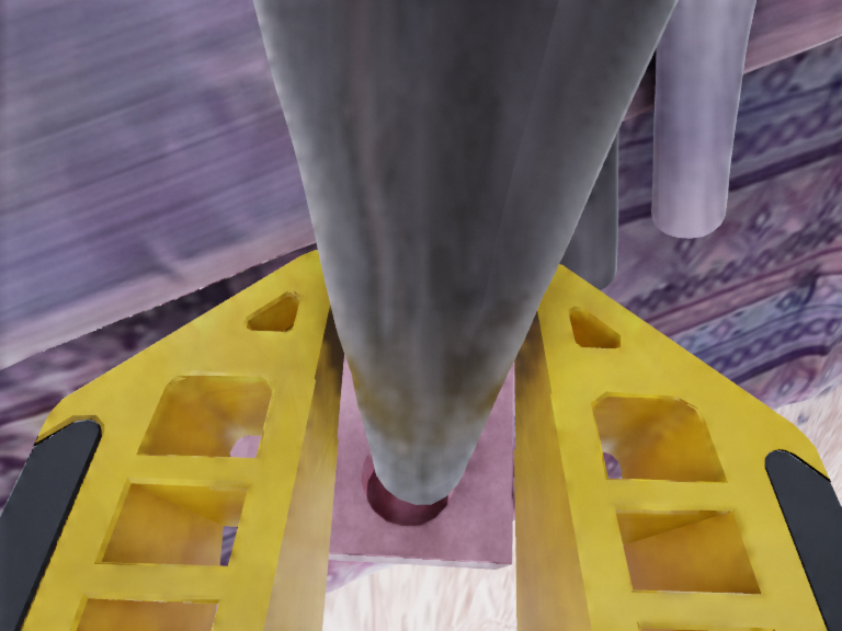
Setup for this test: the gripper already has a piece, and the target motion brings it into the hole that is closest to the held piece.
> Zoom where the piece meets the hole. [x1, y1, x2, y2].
[290, 350, 520, 580]
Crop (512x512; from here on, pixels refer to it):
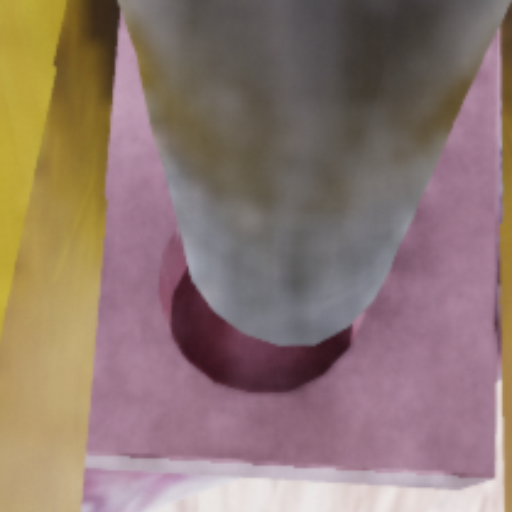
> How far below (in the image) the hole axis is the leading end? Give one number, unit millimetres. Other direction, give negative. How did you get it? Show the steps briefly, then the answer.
Leading end at [289, 240], hole at [263, 285]
Gap along the axis ≈ 13.6 mm
Pushed straight in, it lands at [286, 261]
Its miss has a component of 24.5 px up in the image
Scale that way ≈ 8.9 px/mm
Offset = 24.5 / 8.9 = 2.8 mm
So: -2.8
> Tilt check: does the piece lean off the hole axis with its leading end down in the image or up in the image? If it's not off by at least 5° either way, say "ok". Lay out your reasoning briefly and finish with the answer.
Leading end at [289, 240]
50 mm back along its center line: [298, 129]
If it were straight, that would be at [302, 127]
The difference has a component of 2.1 px down in the image
At about 12.53 px/mm, that's 2.1 / 12.53 = 0.2 mm
Its tail end leans asin(0.2 / 50) = 0° that way
So: ok
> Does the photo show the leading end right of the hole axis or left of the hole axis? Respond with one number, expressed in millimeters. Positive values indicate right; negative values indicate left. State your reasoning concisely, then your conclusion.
Leading end at [289, 240], hole at [263, 285]
Gap along the axis ≈ 13.6 mm
Pushed straight in, it lands at [286, 261]
Its miss has a component of 23.1 px right
Scale that way ≈ 8.86 px/mm
Offset = 23.1 / 8.86 = 2.6 mm
So: 2.6
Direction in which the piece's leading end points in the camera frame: [-0.02, 0.35, 0.94]
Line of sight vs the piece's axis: 10°
